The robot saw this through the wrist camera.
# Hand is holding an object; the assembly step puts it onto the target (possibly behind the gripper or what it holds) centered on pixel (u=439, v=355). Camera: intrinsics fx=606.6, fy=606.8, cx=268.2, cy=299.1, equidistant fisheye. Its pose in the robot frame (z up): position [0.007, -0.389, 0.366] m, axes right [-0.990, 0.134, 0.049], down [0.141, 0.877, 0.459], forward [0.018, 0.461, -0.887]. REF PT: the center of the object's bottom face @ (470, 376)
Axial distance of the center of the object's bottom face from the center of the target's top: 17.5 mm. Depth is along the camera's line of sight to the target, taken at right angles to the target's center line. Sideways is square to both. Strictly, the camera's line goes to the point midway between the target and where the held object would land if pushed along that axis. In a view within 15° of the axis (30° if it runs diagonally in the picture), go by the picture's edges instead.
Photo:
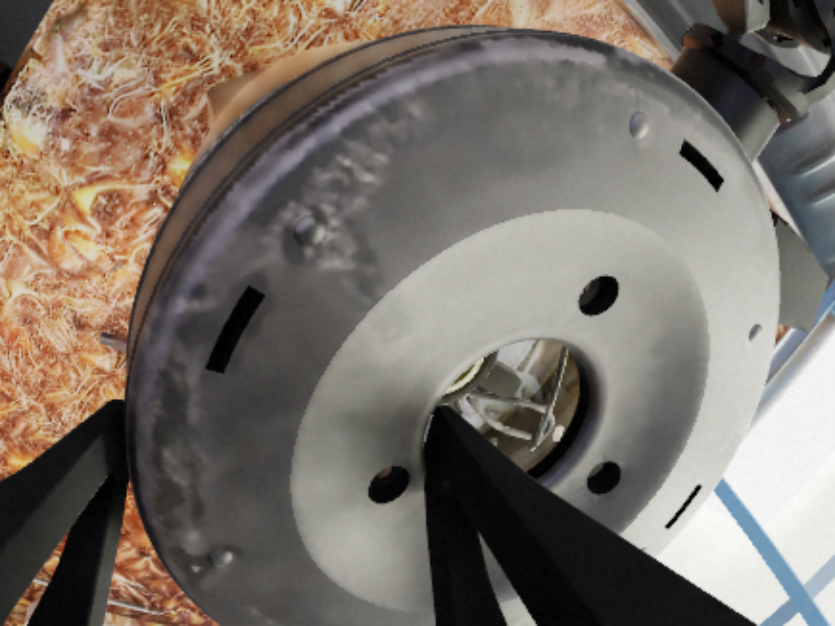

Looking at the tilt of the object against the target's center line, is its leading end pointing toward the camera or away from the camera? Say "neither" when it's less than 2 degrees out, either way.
Away
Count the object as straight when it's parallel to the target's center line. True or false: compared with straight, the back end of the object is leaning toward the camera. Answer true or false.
true
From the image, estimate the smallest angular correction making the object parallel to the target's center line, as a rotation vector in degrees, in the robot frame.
[-5, 5, 0]
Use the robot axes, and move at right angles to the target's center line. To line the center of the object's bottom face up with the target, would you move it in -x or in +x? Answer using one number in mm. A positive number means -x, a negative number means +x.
-2.4
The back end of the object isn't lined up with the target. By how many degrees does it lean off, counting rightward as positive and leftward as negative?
+6°
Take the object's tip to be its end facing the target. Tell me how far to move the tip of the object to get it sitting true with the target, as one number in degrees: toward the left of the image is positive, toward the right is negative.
-6°
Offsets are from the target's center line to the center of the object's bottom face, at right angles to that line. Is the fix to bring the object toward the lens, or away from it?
Away from the lens, 3.4 mm.
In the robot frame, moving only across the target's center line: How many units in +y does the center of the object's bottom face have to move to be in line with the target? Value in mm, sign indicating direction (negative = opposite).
4.9
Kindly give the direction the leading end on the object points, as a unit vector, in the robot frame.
[0.08, 0.09, -0.99]
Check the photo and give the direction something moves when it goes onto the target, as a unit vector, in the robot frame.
[0.00, 0.00, -1.00]
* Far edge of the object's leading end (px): (555, 544)
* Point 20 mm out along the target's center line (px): (463, 401)
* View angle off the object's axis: 39 degrees
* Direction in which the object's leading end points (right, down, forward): [-0.12, -0.37, 0.92]
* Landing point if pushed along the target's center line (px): (448, 337)
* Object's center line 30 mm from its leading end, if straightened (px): (518, 463)
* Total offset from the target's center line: 5.4 mm
